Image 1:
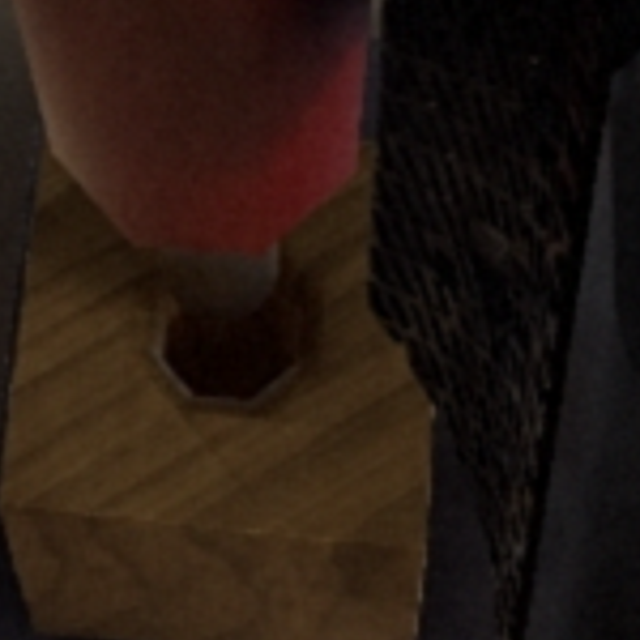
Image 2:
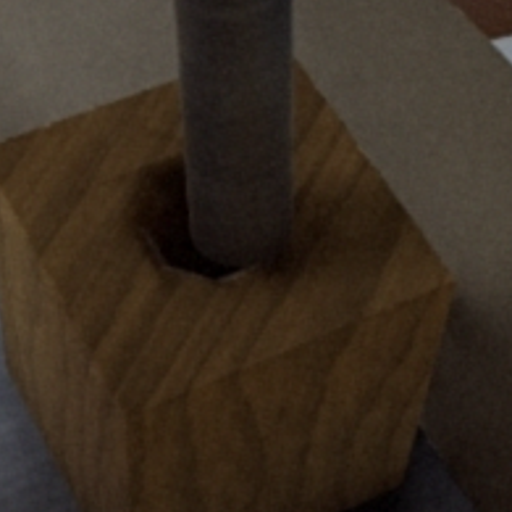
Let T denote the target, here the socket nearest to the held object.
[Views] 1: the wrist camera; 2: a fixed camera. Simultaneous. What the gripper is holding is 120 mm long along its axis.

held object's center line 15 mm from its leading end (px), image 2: (236, 93)
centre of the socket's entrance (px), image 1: (226, 321)
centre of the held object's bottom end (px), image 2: (242, 234)
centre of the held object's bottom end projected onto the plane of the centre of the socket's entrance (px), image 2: (241, 242)
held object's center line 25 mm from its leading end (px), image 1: (212, 173)
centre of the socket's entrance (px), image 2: (212, 213)
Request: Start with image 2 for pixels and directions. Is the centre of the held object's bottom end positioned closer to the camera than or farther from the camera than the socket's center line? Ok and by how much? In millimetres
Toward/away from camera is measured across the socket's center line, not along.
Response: 2.8 mm closer
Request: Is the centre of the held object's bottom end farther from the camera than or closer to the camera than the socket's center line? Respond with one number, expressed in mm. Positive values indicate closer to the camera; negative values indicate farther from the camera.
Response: 2.8
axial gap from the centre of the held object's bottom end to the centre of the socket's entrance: 1.1 mm
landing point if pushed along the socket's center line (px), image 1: (219, 270)
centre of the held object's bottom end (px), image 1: (219, 265)
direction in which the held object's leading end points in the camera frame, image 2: [0.04, 0.64, 0.77]
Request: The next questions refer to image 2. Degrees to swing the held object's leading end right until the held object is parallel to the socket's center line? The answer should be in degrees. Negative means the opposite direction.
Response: -5
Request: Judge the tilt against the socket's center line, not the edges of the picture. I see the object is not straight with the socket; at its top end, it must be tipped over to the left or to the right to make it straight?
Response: It must be tipped to the right.
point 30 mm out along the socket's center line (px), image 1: (215, 154)
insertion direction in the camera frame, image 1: [0.10, 0.54, 0.83]
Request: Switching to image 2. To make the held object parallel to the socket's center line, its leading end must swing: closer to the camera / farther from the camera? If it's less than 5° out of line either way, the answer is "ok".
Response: farther
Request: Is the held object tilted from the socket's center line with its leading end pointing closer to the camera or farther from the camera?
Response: closer
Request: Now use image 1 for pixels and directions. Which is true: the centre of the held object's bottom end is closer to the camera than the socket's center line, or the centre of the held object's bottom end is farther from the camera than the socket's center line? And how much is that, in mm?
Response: 3.8 mm farther
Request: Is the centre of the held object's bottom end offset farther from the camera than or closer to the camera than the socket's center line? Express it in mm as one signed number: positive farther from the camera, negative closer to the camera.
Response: 3.8
